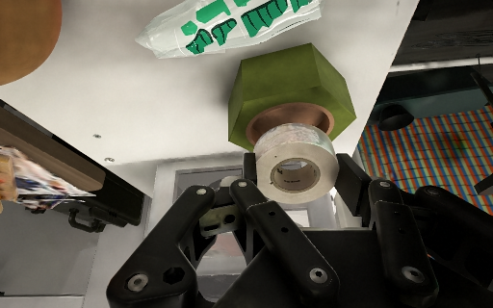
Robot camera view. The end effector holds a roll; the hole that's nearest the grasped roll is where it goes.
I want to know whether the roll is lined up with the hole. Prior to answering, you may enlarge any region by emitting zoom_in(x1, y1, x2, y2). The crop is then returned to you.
zoom_in(210, 70, 360, 220)
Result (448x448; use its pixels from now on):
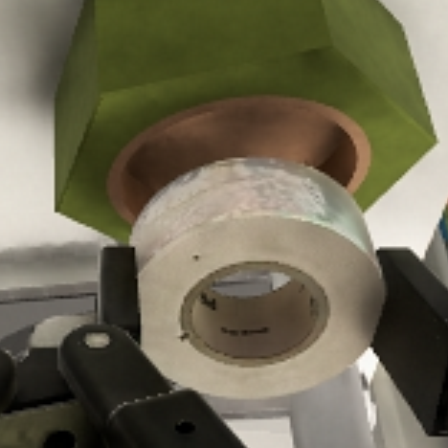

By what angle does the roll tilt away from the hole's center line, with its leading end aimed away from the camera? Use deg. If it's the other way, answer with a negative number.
+22

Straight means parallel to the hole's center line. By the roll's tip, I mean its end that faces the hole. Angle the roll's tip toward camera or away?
toward

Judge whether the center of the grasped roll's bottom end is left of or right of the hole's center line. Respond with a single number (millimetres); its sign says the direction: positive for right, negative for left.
0

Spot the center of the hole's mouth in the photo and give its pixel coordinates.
[236, 181]

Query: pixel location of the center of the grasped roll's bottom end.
[246, 256]

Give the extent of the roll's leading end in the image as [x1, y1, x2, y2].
[128, 155, 367, 338]

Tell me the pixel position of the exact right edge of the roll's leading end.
[368, 240]

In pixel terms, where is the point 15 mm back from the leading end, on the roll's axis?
[251, 301]

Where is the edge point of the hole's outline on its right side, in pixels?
[357, 162]

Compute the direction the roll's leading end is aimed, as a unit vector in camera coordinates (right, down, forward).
[0.06, -0.64, 0.77]

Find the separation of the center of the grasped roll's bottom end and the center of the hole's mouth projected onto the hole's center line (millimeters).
21

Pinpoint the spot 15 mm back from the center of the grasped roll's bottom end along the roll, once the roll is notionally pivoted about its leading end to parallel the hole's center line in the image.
[254, 315]

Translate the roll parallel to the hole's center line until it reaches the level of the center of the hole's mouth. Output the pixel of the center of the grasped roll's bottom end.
[235, 180]

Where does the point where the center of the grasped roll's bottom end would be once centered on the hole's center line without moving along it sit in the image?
[247, 256]
